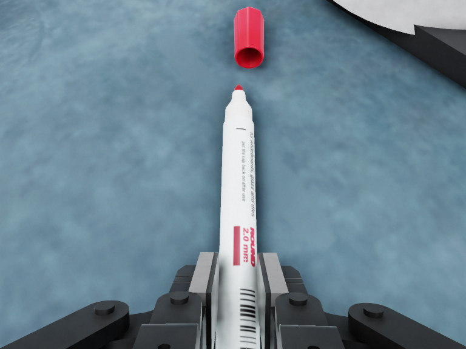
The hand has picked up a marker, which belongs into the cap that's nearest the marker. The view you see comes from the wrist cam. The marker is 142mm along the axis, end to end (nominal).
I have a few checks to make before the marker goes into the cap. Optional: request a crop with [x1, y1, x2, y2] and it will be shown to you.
[190, 20, 300, 130]
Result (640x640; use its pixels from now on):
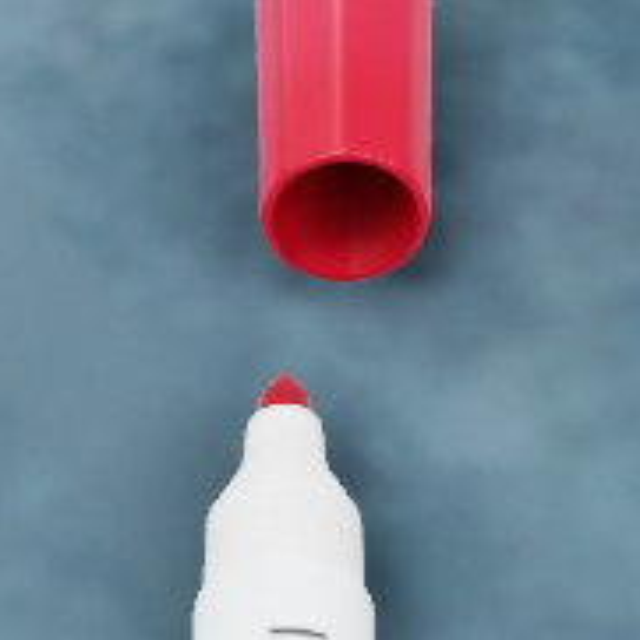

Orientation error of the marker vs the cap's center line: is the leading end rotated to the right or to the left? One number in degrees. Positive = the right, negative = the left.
-0.3

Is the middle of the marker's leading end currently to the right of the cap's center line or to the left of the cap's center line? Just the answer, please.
left

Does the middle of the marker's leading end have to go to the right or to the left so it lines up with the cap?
right

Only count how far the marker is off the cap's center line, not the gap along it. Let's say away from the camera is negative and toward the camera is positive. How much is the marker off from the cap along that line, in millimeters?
-1.5 mm

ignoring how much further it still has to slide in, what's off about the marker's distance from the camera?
it's too far

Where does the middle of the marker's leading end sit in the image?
(284, 380)

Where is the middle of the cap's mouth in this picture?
(345, 220)

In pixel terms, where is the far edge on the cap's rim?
(344, 276)

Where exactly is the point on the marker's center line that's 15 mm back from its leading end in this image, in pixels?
(284, 509)

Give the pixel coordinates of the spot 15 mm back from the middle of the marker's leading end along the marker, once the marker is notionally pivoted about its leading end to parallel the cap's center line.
(283, 510)

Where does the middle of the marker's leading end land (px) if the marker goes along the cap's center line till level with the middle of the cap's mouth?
(286, 233)
